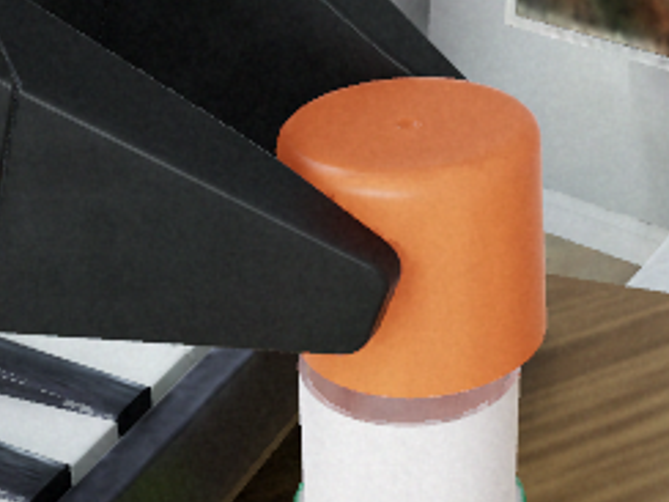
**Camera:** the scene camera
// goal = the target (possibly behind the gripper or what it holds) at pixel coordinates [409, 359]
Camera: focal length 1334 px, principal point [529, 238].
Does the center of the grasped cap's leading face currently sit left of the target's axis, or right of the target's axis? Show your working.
Bottom at [422, 327], target at [409, 359]
Gap along the axis ≈ 2.6 mm
Pushed straight on, it lands at [422, 348]
Its miss has a component of 12.7 px right
Scale that way ≈ 9.6 px/mm
Offset = 12.7 / 9.6 = 1.3 mm
Answer: right

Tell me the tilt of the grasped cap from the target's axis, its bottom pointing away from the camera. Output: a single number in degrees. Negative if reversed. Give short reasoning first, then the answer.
If it were straight, the grasped cap would be seen about 57° from end-on
It's seen about 58° from end-on
Its tail end leans 58 - 57 = 1° away from the camera, so its bottom points toward the camera
Answer: -1

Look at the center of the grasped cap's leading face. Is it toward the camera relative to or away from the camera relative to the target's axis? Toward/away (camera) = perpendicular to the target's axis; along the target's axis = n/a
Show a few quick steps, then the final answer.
Bottom at [422, 327], target at [409, 359]
Gap along the axis ≈ 2.6 mm
Pushed straight on, it lands at [422, 348]
Its miss has a component of 11.3 px away from the camera
Scale that way ≈ 5.43 px/mm
Offset = 11.3 / 5.43 = 2.1 mm
Answer: away
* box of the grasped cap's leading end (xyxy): [298, 265, 546, 399]
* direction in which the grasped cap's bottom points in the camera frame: [0.02, 0.88, 0.48]
